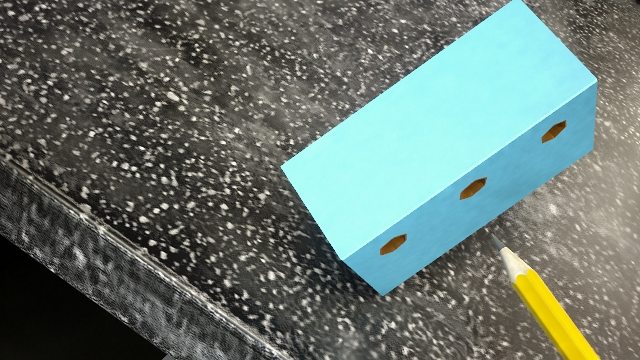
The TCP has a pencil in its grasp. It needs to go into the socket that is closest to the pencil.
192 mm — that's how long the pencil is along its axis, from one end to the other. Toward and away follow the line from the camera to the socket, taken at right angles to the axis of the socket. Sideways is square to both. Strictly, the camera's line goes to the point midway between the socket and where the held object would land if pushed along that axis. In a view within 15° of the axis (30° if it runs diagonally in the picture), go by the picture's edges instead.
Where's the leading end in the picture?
(491, 233)
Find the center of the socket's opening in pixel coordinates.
(473, 188)
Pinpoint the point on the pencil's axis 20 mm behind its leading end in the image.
(534, 293)
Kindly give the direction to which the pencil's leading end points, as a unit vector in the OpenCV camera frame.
[-0.43, -0.73, 0.53]
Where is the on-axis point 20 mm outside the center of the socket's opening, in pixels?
(517, 244)
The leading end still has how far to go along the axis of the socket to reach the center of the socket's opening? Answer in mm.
13.3 mm
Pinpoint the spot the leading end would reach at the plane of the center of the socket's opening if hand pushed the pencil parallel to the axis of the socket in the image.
(463, 197)
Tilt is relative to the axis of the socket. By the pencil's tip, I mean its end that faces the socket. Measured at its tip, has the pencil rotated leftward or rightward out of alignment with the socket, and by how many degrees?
Rightward, 2°
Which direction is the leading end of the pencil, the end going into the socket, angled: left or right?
right
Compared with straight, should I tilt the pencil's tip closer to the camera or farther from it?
Closer to the camera.
